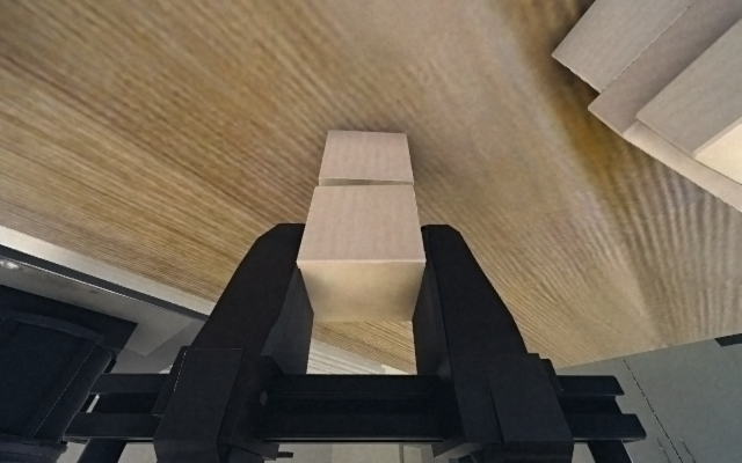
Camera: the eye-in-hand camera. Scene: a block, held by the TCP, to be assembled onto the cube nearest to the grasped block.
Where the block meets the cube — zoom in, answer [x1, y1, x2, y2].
[260, 120, 460, 320]
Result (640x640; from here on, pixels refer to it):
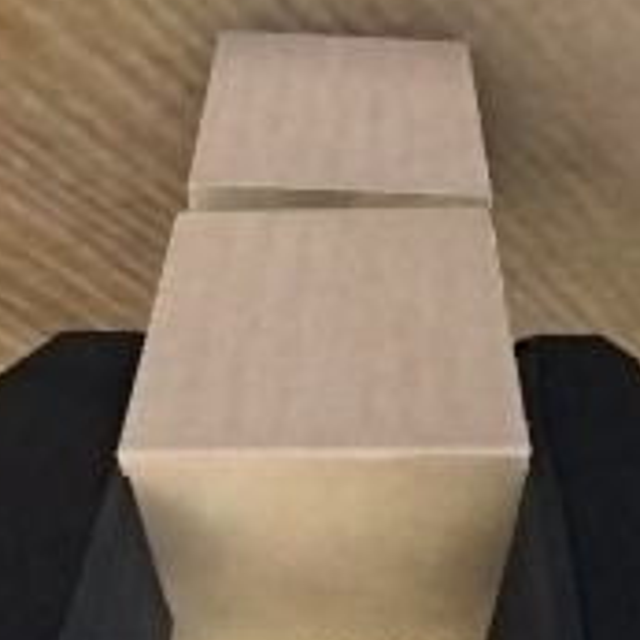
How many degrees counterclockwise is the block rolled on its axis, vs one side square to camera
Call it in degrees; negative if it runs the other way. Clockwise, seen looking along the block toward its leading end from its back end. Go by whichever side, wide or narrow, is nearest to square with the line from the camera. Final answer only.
+3
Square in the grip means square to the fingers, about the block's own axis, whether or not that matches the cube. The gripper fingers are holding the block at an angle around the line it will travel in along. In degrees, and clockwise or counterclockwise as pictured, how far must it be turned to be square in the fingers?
2 degrees, clockwise
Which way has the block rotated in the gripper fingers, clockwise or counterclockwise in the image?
Counterclockwise
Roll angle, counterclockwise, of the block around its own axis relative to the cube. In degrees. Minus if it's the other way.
+4
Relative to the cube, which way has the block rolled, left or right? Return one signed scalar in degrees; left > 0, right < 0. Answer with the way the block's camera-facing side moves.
+4
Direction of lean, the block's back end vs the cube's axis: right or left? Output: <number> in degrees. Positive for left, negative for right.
0
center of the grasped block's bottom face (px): (337, 317)
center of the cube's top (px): (336, 301)
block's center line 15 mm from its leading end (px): (335, 431)
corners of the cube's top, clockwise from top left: (185, 182), (495, 195), (456, 395), (209, 386)
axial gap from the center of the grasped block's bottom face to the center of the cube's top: 0.4 cm
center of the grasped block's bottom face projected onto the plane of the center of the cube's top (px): (338, 289)
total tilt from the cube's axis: 1°
